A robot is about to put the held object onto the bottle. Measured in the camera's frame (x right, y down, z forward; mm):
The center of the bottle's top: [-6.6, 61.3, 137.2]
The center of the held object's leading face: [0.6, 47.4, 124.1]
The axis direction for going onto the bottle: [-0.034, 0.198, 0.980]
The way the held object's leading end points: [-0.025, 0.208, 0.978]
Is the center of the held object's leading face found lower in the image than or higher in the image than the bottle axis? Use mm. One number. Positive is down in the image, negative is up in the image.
-11.0

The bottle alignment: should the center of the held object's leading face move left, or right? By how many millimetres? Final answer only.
6.7 mm left

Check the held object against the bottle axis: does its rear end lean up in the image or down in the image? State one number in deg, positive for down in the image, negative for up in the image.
-1
